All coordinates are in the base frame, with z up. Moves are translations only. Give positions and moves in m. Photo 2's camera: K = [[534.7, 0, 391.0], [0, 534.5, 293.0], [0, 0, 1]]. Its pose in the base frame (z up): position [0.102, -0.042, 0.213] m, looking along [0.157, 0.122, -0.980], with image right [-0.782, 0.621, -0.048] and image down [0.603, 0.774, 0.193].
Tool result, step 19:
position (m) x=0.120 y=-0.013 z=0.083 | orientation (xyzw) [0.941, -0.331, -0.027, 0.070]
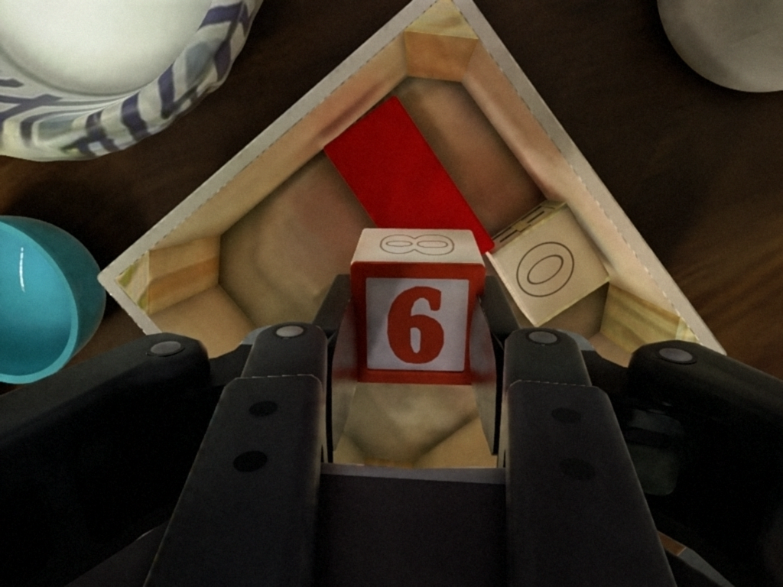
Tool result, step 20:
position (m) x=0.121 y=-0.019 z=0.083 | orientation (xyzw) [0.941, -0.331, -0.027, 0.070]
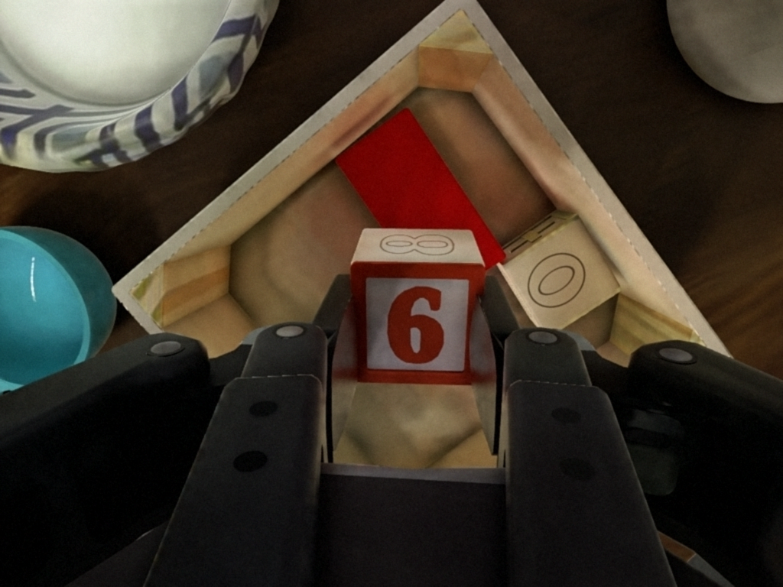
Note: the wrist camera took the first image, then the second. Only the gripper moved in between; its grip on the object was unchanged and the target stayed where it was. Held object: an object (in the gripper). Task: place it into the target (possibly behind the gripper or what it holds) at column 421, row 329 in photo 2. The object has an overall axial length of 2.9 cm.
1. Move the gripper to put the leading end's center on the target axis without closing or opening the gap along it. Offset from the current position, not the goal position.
x=0.009 y=0.014 z=0.000

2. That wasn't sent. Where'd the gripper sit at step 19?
x=0.120 y=-0.013 z=0.083
